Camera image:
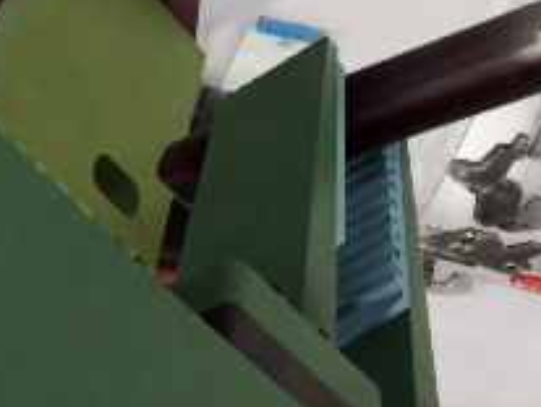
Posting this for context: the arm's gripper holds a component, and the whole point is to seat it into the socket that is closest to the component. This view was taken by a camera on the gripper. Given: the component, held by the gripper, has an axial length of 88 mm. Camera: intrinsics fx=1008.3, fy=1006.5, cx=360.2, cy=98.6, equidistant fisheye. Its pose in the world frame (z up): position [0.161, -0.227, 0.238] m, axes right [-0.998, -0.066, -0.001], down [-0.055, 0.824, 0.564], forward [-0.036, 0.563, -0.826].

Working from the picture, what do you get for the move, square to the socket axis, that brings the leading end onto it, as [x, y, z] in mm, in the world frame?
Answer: [0.6, -0.7, -8.8]
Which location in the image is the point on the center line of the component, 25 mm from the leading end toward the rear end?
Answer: (266,145)
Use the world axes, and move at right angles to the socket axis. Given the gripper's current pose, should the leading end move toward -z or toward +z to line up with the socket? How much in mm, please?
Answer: -z, 8.8 mm
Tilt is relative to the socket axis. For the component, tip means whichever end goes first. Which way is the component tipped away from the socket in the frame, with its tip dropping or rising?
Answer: rising
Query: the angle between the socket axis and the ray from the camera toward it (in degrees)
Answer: 57°
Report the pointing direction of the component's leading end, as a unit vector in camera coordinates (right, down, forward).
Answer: [-0.79, 0.29, 0.53]
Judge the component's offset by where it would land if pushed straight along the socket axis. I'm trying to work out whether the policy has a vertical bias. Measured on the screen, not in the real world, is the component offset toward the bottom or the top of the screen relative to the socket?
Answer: Bottom
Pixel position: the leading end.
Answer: (173,178)
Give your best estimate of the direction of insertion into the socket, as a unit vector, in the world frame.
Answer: [0.78, 0.62, 0.00]
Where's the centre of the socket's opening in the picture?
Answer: (116,185)
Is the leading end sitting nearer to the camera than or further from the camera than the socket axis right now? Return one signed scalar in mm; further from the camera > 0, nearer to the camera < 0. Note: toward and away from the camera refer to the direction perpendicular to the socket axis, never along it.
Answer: -7.4
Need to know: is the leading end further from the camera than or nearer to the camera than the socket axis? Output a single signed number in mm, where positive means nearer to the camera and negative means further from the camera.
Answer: 7.4
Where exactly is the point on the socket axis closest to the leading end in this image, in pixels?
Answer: (177,149)
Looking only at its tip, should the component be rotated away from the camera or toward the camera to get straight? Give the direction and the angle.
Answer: Toward the camera, 14°
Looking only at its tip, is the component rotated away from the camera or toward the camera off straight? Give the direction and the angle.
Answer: Away from the camera, 14°
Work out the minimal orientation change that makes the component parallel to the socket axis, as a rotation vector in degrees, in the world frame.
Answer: [10, -12, 0]
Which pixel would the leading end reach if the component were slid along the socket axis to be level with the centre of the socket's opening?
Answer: (111,215)
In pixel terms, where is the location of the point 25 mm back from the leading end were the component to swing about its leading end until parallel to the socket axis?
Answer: (272,121)
